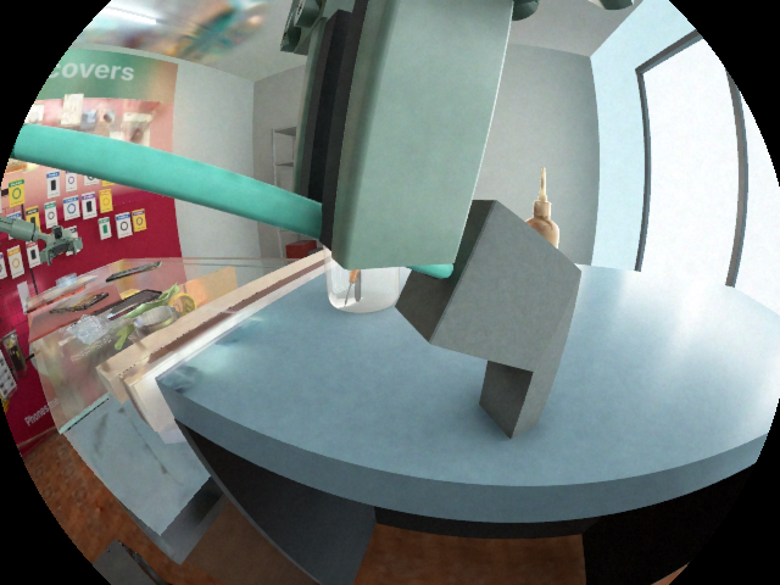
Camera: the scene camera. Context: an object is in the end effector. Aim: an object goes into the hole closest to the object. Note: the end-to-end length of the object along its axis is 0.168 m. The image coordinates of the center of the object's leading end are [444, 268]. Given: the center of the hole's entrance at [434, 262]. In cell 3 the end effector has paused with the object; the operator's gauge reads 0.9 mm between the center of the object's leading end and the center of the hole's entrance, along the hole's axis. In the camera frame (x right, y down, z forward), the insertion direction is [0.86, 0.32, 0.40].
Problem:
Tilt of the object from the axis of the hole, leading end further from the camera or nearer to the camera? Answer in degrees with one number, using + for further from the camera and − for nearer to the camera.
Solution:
16
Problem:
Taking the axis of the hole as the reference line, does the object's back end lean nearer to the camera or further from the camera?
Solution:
nearer
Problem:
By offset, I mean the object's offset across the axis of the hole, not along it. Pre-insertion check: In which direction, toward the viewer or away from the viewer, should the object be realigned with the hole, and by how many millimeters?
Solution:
Away from the viewer, 8.2 mm
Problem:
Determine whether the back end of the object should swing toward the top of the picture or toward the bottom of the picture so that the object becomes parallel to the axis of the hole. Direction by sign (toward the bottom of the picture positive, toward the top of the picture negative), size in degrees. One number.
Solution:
-2
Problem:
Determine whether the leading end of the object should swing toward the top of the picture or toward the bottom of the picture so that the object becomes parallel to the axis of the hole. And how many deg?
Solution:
2 degrees down
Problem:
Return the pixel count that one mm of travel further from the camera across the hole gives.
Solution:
1.7
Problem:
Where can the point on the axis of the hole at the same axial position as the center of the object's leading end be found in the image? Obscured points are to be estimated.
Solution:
[431, 261]
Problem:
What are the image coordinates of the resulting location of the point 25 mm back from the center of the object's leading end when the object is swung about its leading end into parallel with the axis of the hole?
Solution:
[360, 229]
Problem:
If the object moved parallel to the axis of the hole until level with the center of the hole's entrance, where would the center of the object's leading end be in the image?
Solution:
[447, 269]
